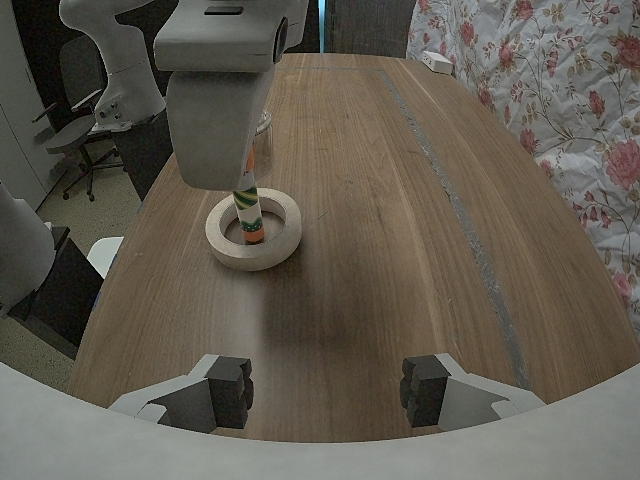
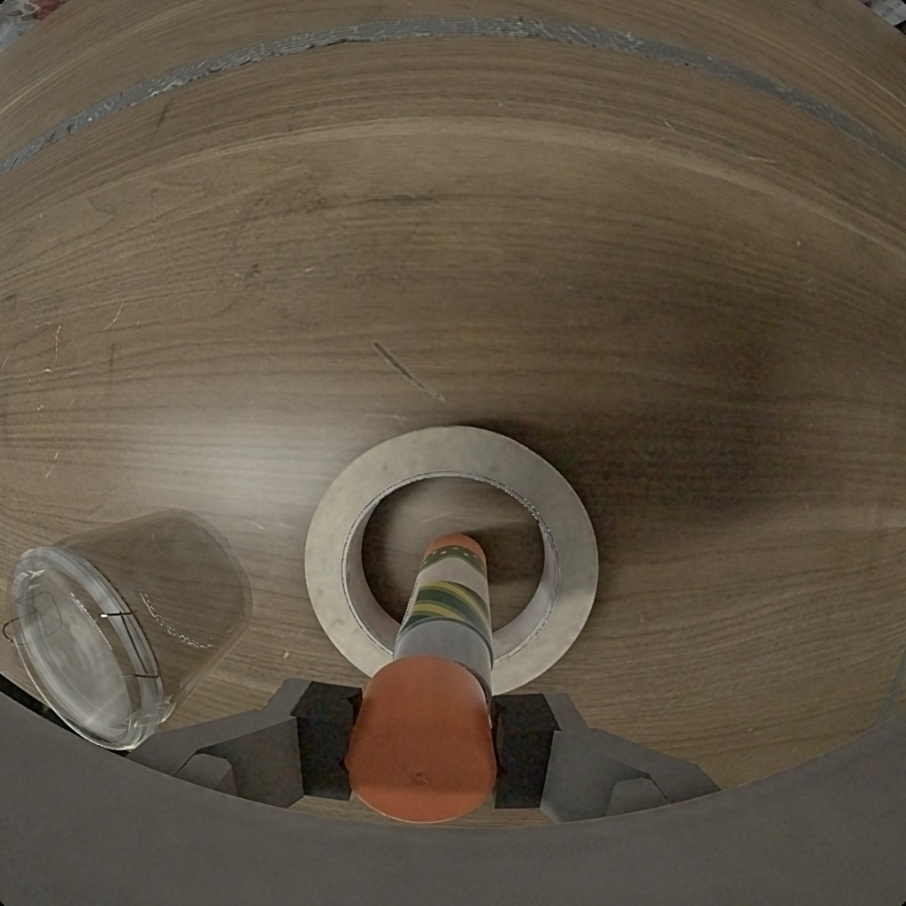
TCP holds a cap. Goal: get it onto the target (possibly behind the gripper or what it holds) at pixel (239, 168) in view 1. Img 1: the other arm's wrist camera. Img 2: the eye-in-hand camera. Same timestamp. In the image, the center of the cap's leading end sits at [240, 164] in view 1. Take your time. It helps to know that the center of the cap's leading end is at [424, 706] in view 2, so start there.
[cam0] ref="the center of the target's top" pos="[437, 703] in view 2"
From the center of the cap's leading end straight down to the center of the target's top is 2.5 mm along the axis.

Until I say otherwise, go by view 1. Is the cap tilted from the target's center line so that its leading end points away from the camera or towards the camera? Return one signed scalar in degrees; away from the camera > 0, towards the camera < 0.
5

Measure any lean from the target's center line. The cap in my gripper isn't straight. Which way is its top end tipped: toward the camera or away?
Toward the camera.

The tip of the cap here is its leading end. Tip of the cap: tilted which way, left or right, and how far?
4° to the left

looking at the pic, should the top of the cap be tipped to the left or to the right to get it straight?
left

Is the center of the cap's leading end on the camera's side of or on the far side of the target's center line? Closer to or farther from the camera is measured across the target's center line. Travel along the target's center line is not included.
Far side

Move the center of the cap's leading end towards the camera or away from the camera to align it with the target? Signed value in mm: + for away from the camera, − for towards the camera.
-2.3

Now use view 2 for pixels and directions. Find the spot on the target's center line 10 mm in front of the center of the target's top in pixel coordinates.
[433, 731]

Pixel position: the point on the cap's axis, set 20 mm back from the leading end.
[420, 763]

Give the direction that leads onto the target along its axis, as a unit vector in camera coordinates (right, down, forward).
[0.04, -0.09, 1.00]

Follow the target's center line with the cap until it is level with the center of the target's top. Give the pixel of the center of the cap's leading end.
[425, 700]

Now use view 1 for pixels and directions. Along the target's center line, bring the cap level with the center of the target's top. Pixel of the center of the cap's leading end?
[241, 166]
